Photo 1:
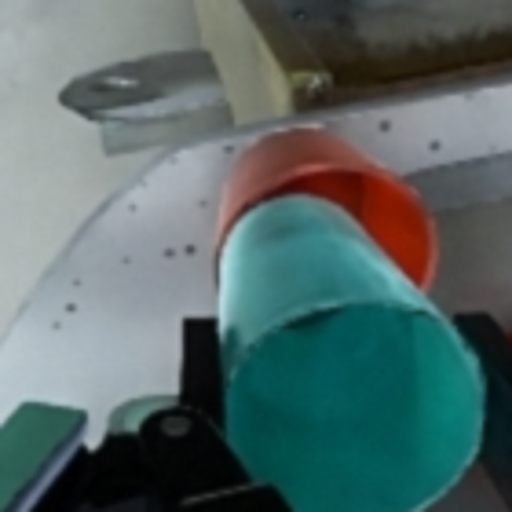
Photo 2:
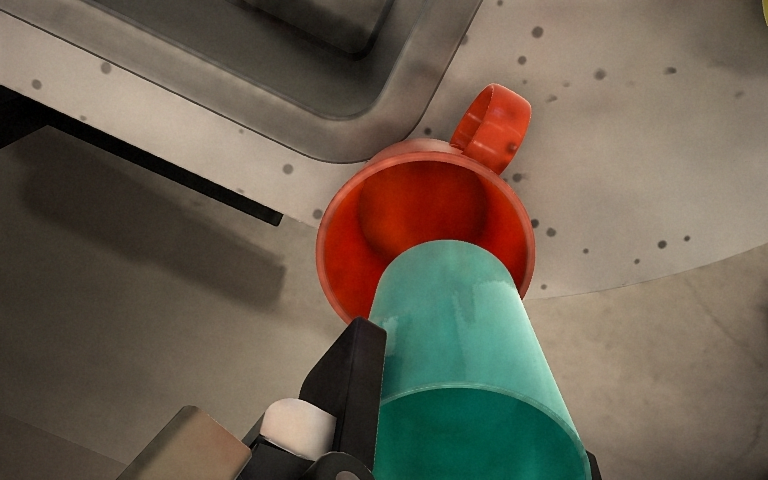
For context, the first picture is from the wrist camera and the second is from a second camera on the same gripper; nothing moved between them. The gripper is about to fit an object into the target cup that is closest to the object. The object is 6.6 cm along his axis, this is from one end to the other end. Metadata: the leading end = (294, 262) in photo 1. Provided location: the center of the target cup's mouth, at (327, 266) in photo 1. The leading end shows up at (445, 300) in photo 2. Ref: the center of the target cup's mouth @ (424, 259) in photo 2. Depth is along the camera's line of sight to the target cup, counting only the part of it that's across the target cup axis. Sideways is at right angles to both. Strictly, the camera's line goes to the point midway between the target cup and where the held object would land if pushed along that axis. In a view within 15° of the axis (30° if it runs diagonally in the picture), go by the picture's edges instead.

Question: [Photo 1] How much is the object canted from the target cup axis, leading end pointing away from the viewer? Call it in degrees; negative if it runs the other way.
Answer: 5
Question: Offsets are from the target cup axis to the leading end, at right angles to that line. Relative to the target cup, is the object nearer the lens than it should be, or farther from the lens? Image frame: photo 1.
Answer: Nearer
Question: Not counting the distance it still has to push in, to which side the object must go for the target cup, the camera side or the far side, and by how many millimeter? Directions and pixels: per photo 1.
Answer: To the far side, 7.9 mm.
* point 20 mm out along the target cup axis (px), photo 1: (347, 308)
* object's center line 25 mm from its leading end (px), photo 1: (311, 310)
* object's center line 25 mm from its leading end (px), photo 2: (448, 357)
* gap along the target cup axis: 5.1 mm
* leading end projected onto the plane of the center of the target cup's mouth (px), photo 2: (444, 291)
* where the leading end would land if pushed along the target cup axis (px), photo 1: (290, 252)
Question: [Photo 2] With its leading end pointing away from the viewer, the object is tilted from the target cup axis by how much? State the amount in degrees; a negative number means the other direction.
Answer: -5
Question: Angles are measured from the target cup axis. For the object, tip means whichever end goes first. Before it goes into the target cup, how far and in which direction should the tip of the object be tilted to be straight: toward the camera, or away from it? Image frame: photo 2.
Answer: 5° away from the camera
